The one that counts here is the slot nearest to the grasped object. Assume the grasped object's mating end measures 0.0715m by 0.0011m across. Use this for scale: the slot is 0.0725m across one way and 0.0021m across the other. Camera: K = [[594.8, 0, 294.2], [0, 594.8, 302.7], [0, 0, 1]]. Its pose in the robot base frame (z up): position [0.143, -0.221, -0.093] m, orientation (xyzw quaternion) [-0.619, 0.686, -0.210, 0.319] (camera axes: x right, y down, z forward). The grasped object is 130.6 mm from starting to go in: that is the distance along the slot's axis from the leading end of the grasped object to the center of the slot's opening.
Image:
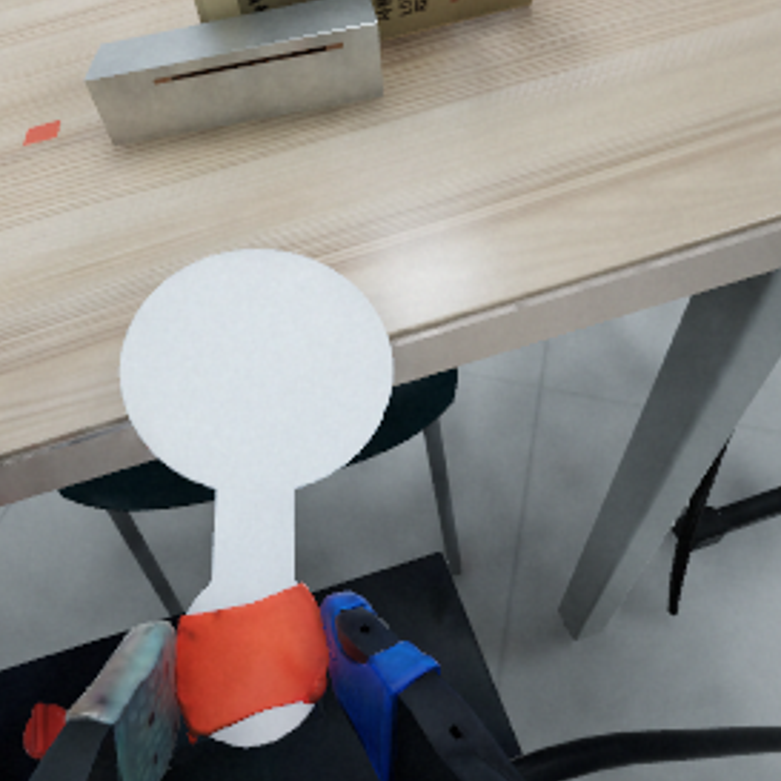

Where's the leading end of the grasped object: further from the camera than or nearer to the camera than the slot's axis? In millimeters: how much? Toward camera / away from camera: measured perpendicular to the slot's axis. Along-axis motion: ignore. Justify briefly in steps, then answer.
Leading end at (260, 249), slot at (246, 63)
Gap along the axis ≈ 130.6 mm
Pushed straight in, it lands at (263, 60)
Its miss has a component of 4.5 px nearer to the camera
Scale that way ≈ 2.19 px/mm
Offset = 4.5 / 2.19 = 2.1 mm
So: Nearer, 2.1 mm

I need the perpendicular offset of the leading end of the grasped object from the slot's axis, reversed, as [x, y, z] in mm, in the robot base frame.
[0.0, 7.9, 0.0]

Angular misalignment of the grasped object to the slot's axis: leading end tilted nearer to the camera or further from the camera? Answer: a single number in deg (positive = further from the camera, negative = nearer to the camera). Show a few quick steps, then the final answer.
If it were straight, the grasped object would be seen about 41° from end-on
It's seen about 52° from end-on
Its back end leans 52 - 41 = 11° further from the camera, so its leading end points nearer to the camera
So: -11

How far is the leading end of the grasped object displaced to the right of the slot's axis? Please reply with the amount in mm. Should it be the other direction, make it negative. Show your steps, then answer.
Leading end at (260, 249), slot at (246, 63)
Gap along the axis ≈ 130.6 mm
Pushed straight in, it lands at (263, 60)
Its miss has a component of 17.0 px to the right
Scale that way ≈ 2.23 px/mm
Offset = 17.0 / 2.23 = 7.6 mm
So: 7.6

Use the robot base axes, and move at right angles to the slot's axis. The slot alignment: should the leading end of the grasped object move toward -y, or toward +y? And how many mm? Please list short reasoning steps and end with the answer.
Move to the right ≈ -7.6 mm, along [0.00, -0.97, -0.26]
Move further from the camera ≈ 2.1 mm, along [0.00, 0.26, -0.97]
y: -7.6 × -0.97 + 2.1 × 0.26 = 7.9 mm
So: +y, 7.9 mm

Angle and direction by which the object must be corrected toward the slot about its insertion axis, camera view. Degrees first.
13° counterclockwise

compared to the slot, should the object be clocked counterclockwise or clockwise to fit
counterclockwise

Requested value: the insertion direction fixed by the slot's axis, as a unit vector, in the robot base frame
[1.00, 0.00, 0.00]

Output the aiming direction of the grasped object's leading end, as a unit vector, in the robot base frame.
[0.98, -0.05, 0.19]
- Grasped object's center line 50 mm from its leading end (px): (257, 407)
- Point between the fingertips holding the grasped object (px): (247, 591)
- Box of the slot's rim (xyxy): [170, 46, 325, 80]
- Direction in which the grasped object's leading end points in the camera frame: [-0.01, -0.84, 0.54]
